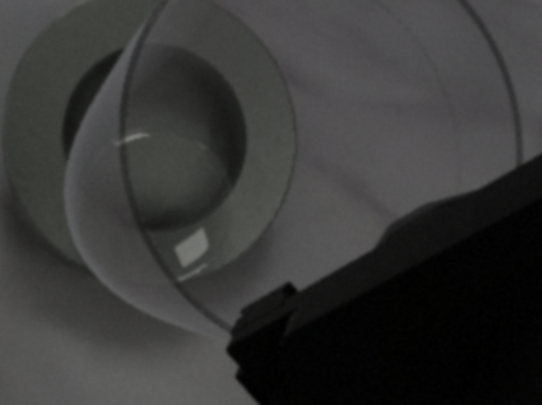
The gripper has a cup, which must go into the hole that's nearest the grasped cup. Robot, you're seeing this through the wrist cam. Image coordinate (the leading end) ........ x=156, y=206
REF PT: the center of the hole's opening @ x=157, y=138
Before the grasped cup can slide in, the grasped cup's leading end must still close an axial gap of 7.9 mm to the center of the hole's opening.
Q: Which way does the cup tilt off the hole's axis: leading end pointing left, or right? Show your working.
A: Leading end at x=156, y=206
50 mm back along its center line: x=190, y=194
If it were straight, that would be at x=187, y=209
The difference has a component of 4.1 px right
At about 2.99 px/mm, that's 4.1 / 2.99 = 1.4 mm
Its rear end leans asin(1.4 / 50) = 2° that way, so its leading end points left
Final answer: Left
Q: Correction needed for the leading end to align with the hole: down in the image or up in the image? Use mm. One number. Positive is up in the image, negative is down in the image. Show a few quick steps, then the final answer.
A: Leading end at x=156, y=206, hole at x=157, y=138
Gap along the axis ≈ 7.9 mm
Pushed straight in, it lands at x=152, y=205
Its miss has a component of 67.1 px down in the image
Scale that way ≈ 2.53 px/mm
Offset = 67.1 / 2.53 = 26.5 mm
Final answer: 26.5
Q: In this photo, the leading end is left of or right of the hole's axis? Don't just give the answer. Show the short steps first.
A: Leading end at x=156, y=206, hole at x=157, y=138
Gap along the axis ≈ 7.9 mm
Pushed straight in, it lands at x=152, y=205
Its miss has a component of 5.3 px left
Scale that way ≈ 2.48 px/mm
Offset = 5.3 / 2.48 = 2.1 mm
Final answer: Left
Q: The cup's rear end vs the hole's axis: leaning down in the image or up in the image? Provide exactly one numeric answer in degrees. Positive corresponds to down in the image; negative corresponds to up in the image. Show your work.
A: Leading end at x=156, y=206
50 mm back along its center line: x=190, y=194
If it were straight, that would be at x=187, y=209
The difference has a component of 15.0 px up in the image
At about 3.08 px/mm, that's 15.0 / 3.08 = 4.9 mm
Its rear end leans asin(4.9 / 50) = 6° that way, so its leading end points down in the image
Final answer: -6
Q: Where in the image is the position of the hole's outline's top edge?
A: x=157, y=43
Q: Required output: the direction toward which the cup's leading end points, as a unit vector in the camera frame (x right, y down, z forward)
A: [-0.30, 0.03, 0.95]
